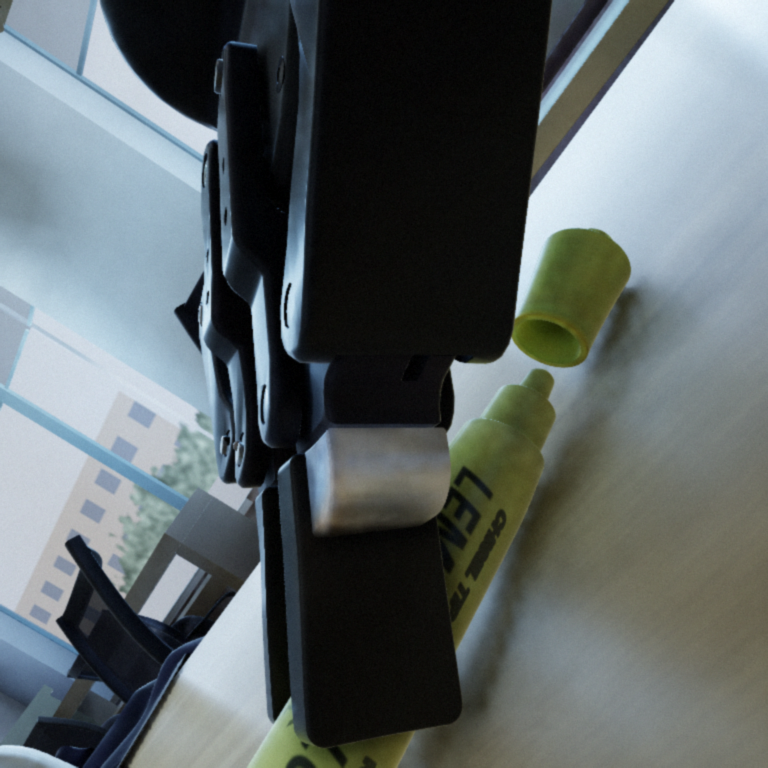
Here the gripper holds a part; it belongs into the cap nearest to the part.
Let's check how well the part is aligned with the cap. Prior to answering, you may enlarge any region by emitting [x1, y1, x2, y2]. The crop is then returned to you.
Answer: [440, 260, 700, 520]
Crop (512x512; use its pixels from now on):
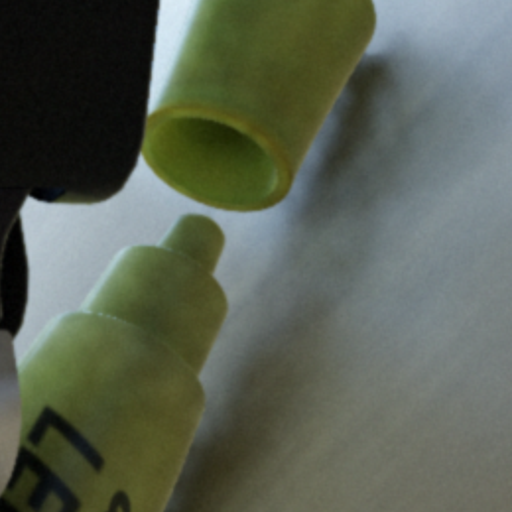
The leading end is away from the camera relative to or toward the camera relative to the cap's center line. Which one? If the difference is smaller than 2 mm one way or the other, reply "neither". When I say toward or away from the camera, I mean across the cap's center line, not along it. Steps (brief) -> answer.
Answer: Leading end at [209, 216], cap at [212, 161]
Gap along the axis ≈ 5.4 mm
Pushed straight in, it lands at [228, 174]
Its miss has a component of 5.2 px away from the camera
Scale that way ≈ 5.85 px/mm
Offset = 5.2 / 5.85 = 0.9 mm
Final answer: neither
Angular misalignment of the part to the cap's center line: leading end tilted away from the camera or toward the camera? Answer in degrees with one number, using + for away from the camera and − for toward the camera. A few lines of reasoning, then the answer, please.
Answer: If it were straight, the part would be seen about 57° from end-on
It's seen about 55° from end-on
Its back end leans 57 - 55 = 2° toward the camera, so its leading end points away from the camera
Final answer: 2
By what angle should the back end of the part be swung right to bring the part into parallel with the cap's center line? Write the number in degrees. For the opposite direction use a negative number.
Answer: 4
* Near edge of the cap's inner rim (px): [228, 125]
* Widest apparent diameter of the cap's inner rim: 133 px
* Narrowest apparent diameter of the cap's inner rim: 75 px
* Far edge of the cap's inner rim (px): [197, 194]
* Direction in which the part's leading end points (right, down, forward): [0.51, -0.73, 0.46]
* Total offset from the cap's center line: 2.1 mm
